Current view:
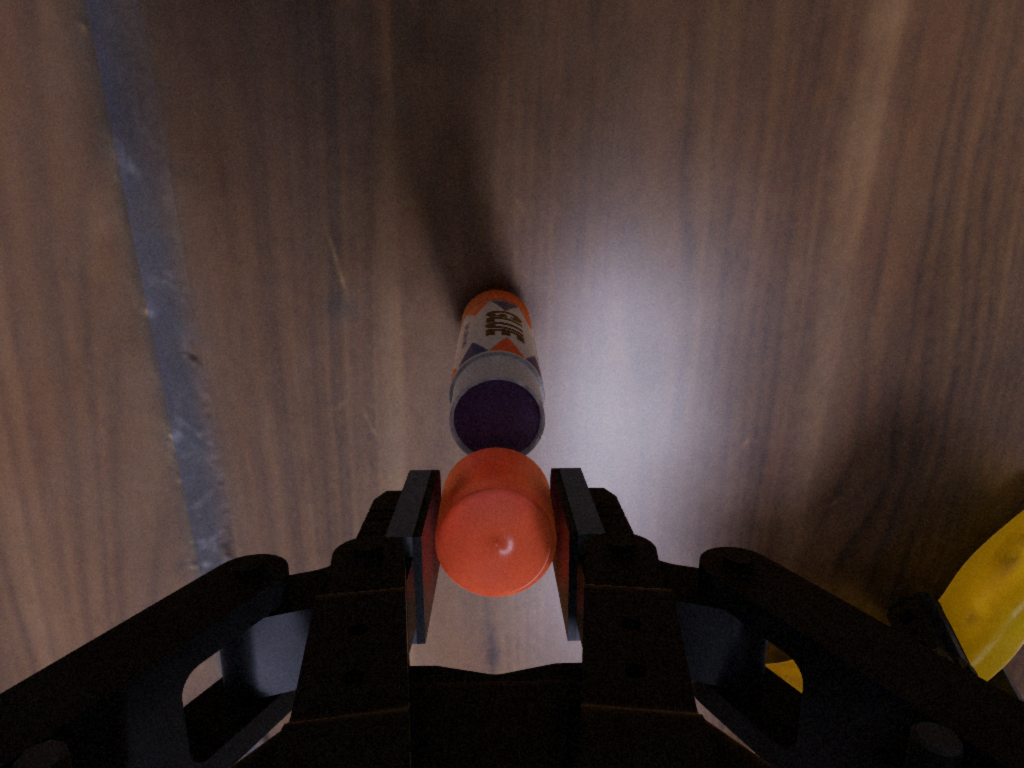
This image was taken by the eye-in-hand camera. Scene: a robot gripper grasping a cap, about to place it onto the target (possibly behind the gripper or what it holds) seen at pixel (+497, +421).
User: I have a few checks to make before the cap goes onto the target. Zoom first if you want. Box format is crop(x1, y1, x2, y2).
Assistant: crop(340, 310, 670, 640)
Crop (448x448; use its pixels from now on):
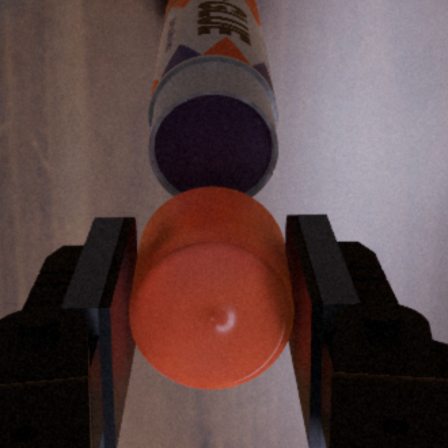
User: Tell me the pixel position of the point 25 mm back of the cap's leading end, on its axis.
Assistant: [211, 318]
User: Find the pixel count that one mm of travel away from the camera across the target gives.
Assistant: 4.8
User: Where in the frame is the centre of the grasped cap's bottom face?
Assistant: [212, 256]
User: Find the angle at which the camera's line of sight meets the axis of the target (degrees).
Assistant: 23.9°
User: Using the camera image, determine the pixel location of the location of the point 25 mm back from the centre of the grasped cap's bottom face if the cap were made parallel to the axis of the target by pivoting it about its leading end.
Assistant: [212, 337]
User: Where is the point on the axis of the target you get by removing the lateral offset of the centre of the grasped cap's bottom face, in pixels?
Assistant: [213, 178]
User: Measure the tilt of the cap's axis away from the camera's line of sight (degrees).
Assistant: 22.4°
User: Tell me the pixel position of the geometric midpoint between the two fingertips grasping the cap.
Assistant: [211, 284]
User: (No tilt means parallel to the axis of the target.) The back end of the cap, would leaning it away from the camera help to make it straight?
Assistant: Yes
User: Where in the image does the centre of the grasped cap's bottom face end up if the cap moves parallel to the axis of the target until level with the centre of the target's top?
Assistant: [212, 225]
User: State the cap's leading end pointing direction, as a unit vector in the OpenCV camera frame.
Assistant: [-0.02, -0.22, 0.98]
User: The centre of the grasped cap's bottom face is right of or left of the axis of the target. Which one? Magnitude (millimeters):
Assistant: Left, 0.4 mm
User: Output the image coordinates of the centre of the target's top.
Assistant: [213, 151]
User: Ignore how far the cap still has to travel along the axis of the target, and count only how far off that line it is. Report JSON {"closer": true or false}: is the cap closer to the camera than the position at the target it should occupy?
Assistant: {"closer": false}
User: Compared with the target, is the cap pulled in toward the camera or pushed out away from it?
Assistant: Pushed out
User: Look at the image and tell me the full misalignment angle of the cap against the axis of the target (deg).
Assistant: 8.2°
